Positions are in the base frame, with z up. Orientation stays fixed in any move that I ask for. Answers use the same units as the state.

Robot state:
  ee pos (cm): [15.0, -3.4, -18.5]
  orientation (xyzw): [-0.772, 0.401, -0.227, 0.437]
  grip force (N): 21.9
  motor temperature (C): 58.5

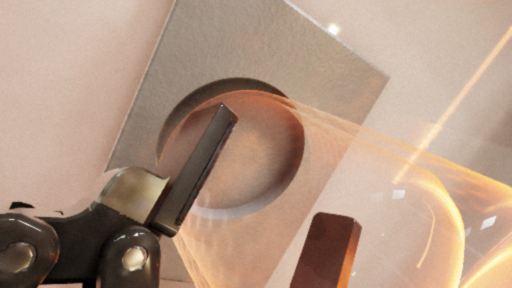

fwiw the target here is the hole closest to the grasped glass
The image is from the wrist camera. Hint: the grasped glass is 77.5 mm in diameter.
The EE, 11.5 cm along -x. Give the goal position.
[3.5, -3.4, -18.5]
